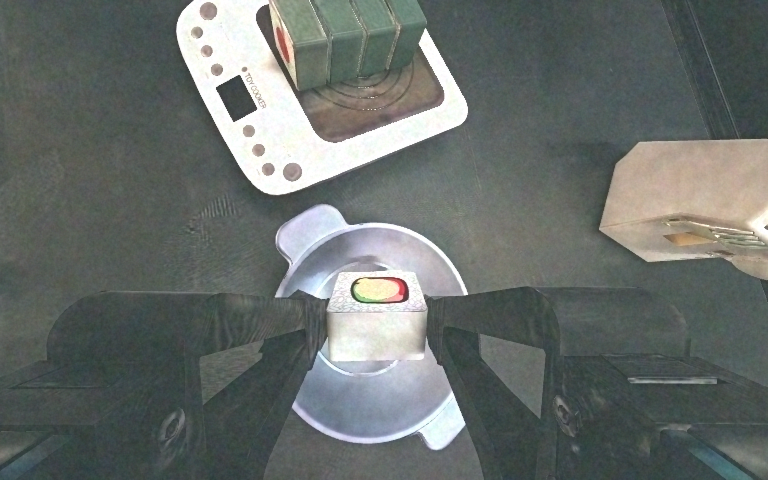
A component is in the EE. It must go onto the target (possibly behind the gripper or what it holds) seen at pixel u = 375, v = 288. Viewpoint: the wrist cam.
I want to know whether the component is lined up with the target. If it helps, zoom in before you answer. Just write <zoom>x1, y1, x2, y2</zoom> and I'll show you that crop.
<zoom>300, 190, 480, 370</zoom>
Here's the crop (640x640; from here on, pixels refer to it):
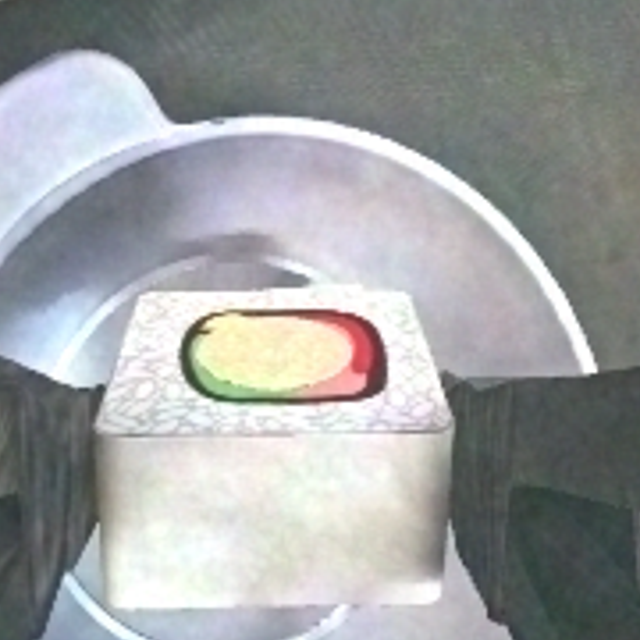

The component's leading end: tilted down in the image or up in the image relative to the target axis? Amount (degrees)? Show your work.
Leading end at (275, 366)
50 mm back along its center line: (279, 583)
If it were straight, that would be at (375, 383)
The difference has a component of 205.0 px down in the image
At about 9.49 px/mm, that's 205.0 / 9.49 = 21.6 mm
Its back end leans asin(21.6 / 50) = 26° that way, so its leading end points up in the image
Answer: 26° up

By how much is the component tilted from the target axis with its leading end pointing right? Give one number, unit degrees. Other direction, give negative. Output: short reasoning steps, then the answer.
Leading end at (275, 366)
50 mm back along its center line: (279, 583)
If it were straight, that would be at (375, 383)
The difference has a component of 82.8 px left
At about 8.76 px/mm, that's 82.8 / 8.76 = 9.5 mm
Its back end leans asin(9.5 / 50) = 11° that way, so its leading end points right
Answer: 11

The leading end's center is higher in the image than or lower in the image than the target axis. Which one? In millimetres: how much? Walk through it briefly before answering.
Leading end at (275, 366), target at (268, 350)
Gap along the axis ≈ 11.4 mm
Pushed straight on, it lands at (260, 364)
Its miss has a component of 13.5 px down in the image
Scale that way ≈ 5.82 px/mm
Offset = 13.5 / 5.82 = 2.3 mm
Answer: 2.3 mm lower

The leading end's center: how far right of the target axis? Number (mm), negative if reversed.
-1.3

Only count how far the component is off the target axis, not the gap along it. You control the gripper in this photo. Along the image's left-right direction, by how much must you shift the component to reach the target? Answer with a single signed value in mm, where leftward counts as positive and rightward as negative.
-1.3 mm
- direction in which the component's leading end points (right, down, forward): [-0.03, -0.28, 0.96]
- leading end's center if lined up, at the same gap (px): (282, 352)
